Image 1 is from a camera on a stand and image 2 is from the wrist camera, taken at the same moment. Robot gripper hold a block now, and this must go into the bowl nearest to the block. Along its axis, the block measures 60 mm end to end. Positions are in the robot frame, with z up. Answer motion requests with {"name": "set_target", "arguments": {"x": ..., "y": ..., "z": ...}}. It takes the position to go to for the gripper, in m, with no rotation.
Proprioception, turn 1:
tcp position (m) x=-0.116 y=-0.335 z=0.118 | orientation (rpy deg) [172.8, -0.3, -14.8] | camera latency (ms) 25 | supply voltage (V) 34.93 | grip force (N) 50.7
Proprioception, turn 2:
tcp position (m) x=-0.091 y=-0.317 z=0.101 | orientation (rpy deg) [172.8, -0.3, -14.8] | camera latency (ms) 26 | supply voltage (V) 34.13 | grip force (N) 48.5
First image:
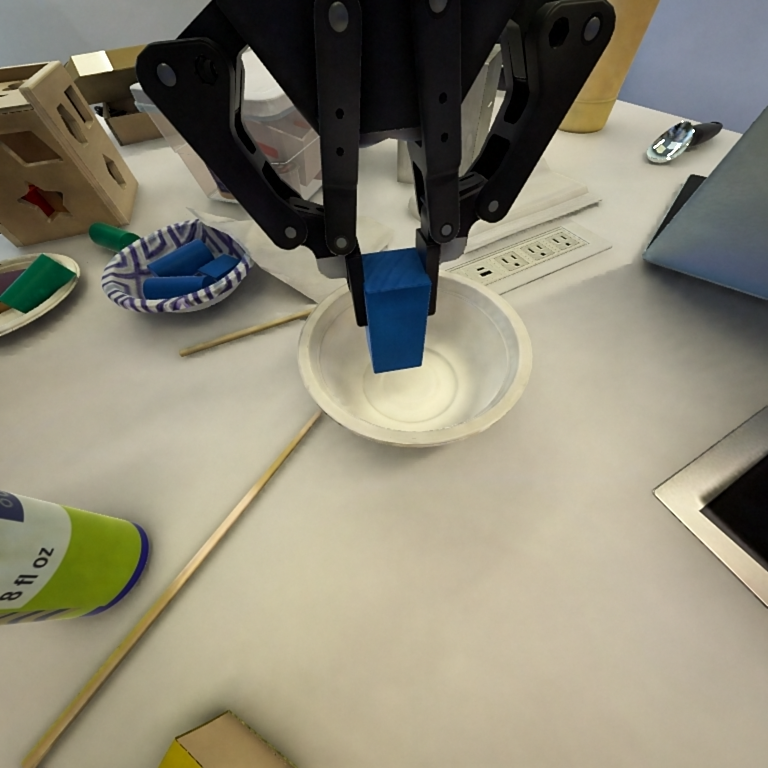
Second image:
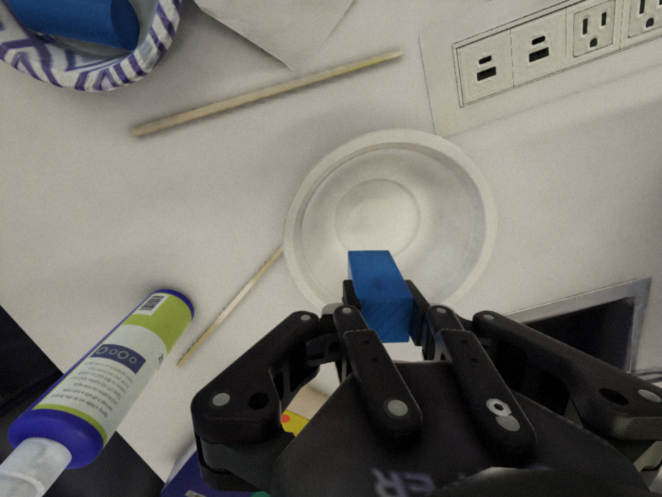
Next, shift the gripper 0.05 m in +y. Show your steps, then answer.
Now at x=-0.091 y=-0.317 z=0.101
Move by x=0.000 y=0.050 z=0.000
x: -0.091 + 0.000 = -0.091
y: -0.317 + 0.050 = -0.267
z: 0.101 + 0.000 = 0.101
=> {"name": "set_target", "arguments": {"x": -0.091, "y": -0.267, "z": 0.101}}
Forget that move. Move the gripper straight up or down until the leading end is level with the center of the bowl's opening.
{"name": "set_target", "arguments": {"x": -0.091, "y": -0.317, "z": 0.094}}
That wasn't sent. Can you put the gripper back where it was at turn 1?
{"name": "set_target", "arguments": {"x": -0.116, "y": -0.335, "z": 0.118}}
